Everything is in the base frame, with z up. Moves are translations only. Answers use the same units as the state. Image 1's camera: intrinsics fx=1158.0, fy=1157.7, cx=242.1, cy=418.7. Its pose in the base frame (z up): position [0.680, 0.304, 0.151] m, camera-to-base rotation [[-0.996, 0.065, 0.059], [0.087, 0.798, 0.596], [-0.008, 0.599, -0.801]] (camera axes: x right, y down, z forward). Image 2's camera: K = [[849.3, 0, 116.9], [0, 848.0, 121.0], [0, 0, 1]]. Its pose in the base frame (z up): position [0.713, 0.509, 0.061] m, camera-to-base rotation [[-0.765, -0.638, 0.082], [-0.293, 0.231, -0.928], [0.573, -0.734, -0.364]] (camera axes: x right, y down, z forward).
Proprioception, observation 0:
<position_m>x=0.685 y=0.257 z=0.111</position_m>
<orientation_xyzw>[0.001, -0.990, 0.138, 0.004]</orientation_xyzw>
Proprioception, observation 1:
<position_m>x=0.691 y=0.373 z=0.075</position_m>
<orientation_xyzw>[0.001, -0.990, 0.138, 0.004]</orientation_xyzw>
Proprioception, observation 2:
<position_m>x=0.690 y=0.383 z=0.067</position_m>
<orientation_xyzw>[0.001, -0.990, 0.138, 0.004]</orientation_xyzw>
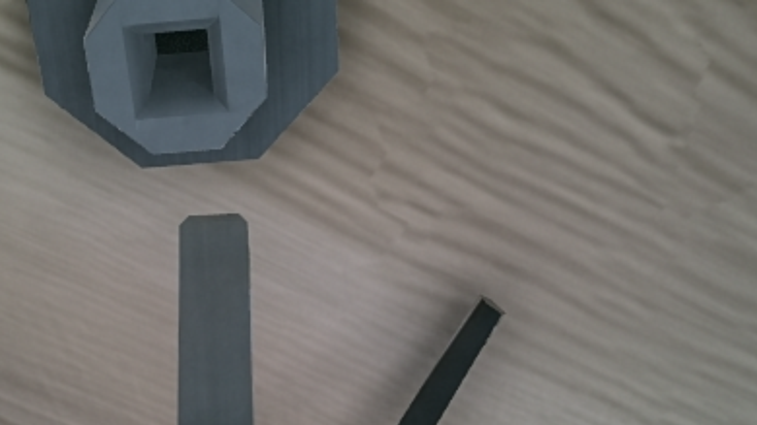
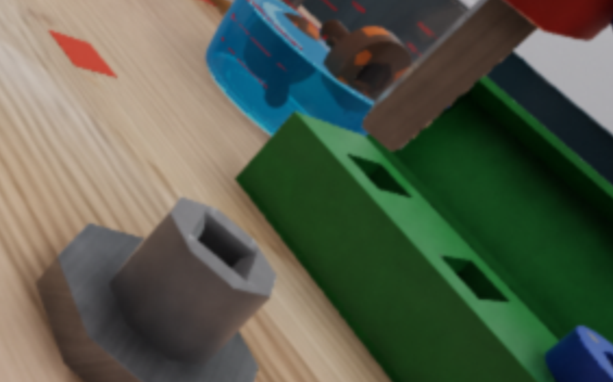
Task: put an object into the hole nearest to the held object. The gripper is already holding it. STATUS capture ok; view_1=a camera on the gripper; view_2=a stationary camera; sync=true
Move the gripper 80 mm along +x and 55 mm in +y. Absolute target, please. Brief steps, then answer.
Now at x=0.690 y=0.383 z=0.067
Move by x=0.080 y=0.055 z=0.000
x: 0.690 + 0.080 = 0.770
y: 0.383 + 0.055 = 0.438
z: 0.067 + 0.000 = 0.067
Final answer: x=0.770 y=0.438 z=0.067
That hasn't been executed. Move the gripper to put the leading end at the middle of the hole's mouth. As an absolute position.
x=0.696 y=0.377 z=0.031
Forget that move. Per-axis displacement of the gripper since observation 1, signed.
x=-0.001 y=0.010 z=-0.008
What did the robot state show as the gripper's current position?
x=0.690 y=0.383 z=0.067
